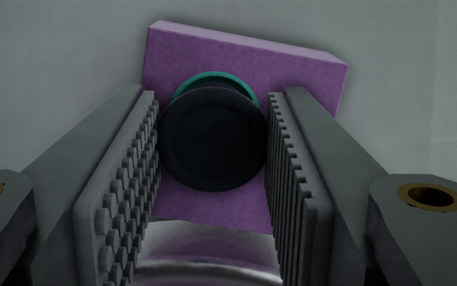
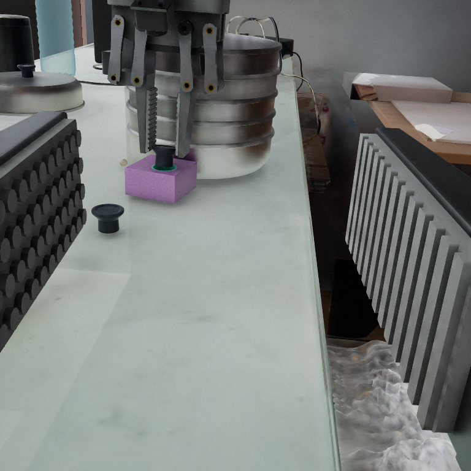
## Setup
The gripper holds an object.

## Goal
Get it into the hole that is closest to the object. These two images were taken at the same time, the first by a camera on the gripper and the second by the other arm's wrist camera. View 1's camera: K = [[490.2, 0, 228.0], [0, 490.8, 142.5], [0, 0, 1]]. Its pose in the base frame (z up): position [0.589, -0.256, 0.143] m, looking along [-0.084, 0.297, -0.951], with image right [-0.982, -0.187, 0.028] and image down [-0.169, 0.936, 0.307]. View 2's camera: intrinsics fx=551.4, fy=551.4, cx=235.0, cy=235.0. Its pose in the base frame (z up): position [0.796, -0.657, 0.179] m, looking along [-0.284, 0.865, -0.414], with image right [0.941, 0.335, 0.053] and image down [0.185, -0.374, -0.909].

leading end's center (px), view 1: (214, 112)
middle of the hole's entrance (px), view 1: (214, 117)
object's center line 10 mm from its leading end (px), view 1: (213, 130)
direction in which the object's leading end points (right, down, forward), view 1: [0.00, -0.45, 0.89]
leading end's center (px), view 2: (163, 165)
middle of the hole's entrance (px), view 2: (164, 167)
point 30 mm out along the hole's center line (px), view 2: (164, 134)
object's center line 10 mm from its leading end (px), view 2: (164, 154)
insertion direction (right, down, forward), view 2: [-0.05, 0.91, 0.41]
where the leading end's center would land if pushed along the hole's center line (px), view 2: (163, 167)
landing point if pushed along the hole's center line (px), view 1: (214, 110)
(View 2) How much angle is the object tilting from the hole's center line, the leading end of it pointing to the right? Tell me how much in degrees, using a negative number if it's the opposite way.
-4
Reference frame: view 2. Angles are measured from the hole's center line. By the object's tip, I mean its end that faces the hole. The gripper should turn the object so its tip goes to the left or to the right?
So the tip goes to the right.
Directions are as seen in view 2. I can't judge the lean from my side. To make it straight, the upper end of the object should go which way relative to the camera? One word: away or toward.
toward
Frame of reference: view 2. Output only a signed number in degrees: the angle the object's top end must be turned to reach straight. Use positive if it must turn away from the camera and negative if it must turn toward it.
-8
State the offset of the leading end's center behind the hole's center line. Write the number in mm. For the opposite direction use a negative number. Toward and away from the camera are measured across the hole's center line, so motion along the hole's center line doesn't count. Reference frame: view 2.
-2
